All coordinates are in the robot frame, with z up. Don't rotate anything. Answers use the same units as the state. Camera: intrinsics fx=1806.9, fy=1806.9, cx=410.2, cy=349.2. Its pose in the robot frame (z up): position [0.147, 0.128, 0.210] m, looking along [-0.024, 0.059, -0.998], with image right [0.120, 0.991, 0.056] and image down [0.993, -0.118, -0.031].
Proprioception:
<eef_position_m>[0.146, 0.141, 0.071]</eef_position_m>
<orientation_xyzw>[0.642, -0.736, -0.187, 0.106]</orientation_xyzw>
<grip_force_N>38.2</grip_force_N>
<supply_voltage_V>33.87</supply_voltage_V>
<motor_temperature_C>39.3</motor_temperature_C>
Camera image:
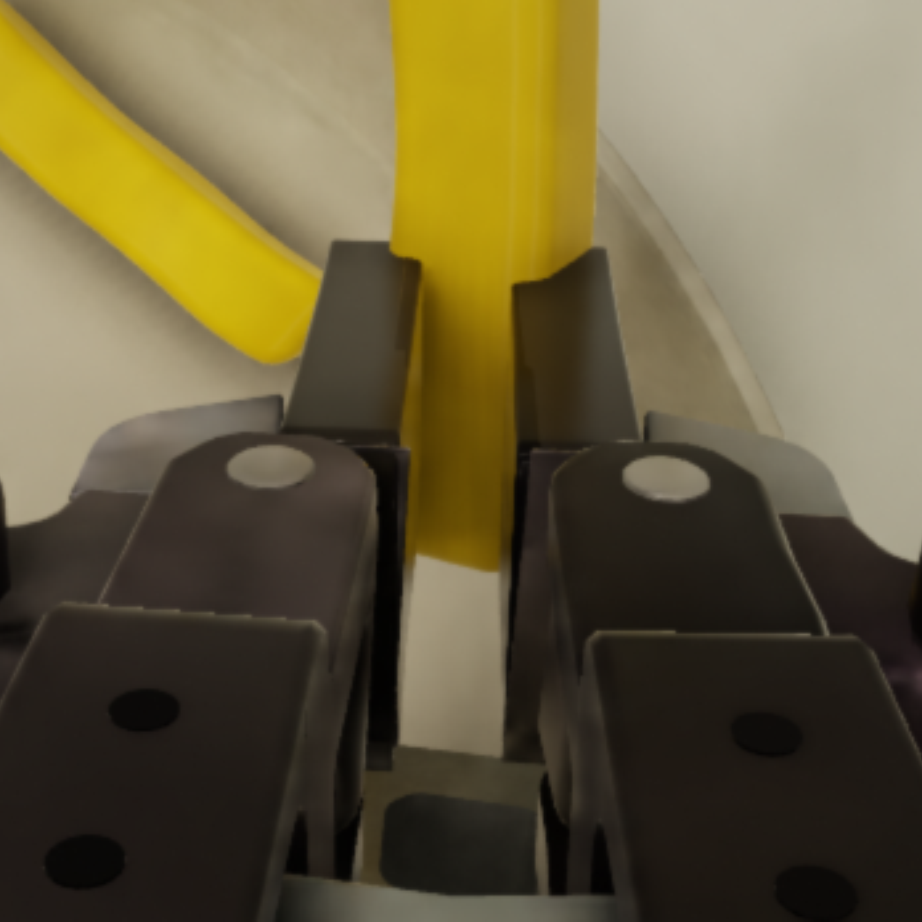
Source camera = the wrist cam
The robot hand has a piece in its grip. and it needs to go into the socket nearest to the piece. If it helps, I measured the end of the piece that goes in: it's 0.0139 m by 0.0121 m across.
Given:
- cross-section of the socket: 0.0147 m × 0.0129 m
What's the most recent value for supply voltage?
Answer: 33.87 V
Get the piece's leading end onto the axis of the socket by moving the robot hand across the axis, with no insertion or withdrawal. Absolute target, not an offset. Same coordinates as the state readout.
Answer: [0.147, 0.144, 0.071]
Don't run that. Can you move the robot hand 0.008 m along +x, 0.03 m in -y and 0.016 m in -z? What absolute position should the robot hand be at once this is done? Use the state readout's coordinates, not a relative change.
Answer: [0.154, 0.111, 0.055]
